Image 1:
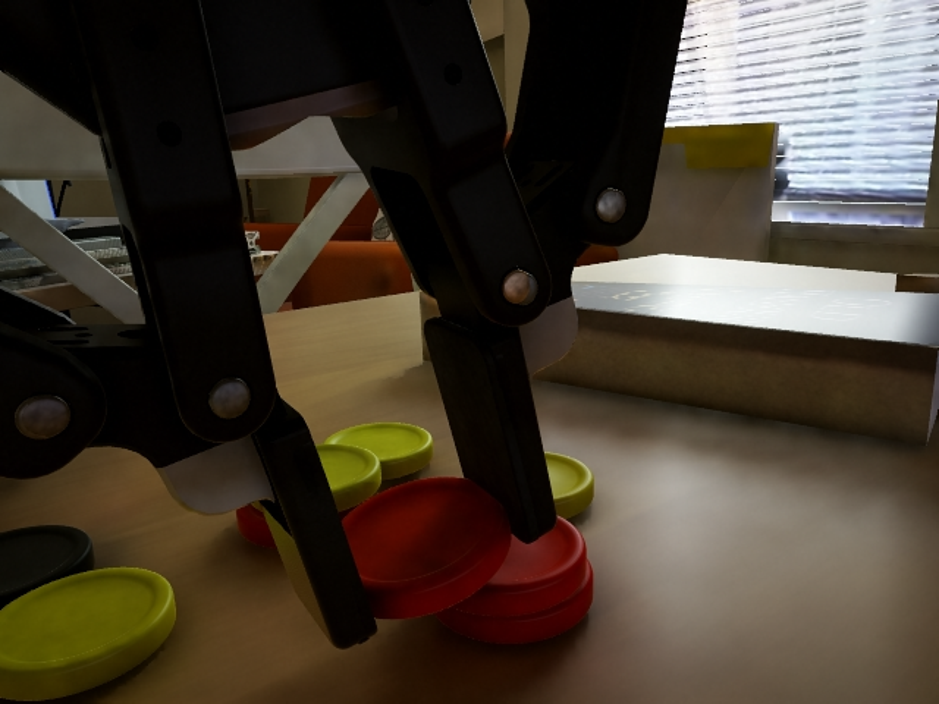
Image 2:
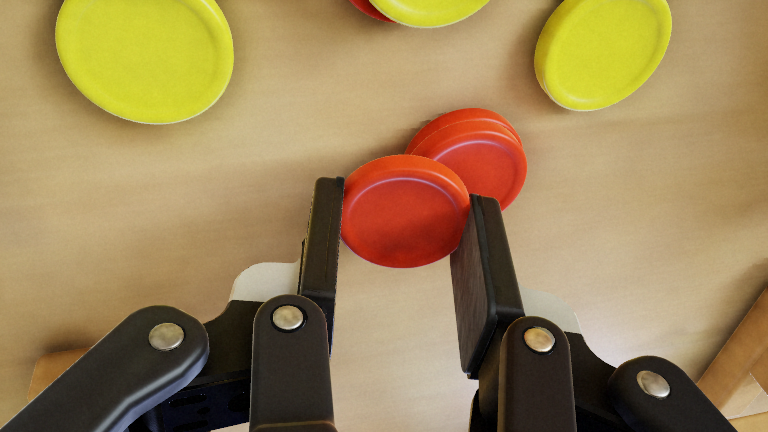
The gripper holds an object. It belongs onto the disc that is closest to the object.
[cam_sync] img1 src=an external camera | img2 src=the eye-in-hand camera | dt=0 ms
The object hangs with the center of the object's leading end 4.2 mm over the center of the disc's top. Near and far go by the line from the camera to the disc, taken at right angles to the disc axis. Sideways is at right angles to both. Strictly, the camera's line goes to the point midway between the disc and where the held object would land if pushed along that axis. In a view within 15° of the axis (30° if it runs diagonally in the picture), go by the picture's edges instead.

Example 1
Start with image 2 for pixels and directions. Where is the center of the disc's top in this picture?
(467, 185)

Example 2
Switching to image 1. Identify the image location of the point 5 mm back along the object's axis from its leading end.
(414, 530)

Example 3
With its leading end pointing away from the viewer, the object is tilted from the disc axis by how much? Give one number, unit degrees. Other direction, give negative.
7.2

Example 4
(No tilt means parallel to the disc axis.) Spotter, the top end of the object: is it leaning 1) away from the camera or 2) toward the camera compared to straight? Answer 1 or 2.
2

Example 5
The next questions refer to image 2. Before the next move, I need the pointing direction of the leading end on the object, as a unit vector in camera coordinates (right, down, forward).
[0.01, -0.66, 0.75]

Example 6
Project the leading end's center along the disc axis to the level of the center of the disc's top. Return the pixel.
(398, 196)

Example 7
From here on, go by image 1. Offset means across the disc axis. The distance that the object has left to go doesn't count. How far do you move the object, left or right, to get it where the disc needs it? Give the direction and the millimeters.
14.3 mm right

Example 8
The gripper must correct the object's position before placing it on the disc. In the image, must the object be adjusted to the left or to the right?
To the right

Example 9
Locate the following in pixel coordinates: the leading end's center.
(422, 554)

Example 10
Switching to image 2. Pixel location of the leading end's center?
(402, 207)

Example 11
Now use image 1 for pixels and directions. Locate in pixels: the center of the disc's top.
(500, 541)

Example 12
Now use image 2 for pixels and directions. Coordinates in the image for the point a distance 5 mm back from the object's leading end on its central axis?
(402, 221)

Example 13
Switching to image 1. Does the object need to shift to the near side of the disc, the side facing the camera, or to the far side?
far

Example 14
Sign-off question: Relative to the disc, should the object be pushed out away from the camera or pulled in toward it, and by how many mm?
Out away from the camera, 10.5 mm

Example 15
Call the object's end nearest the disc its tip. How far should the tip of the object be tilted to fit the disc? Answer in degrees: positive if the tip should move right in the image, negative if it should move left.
-10.7°

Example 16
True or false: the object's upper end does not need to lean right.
false

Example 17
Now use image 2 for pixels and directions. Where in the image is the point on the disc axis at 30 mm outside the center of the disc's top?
(513, 273)

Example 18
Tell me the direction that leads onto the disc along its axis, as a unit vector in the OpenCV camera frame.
[-0.21, -0.65, 0.73]

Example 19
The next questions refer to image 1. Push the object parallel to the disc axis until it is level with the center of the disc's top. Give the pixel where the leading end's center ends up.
(423, 575)

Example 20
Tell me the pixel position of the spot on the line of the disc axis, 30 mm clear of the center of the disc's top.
(495, 389)
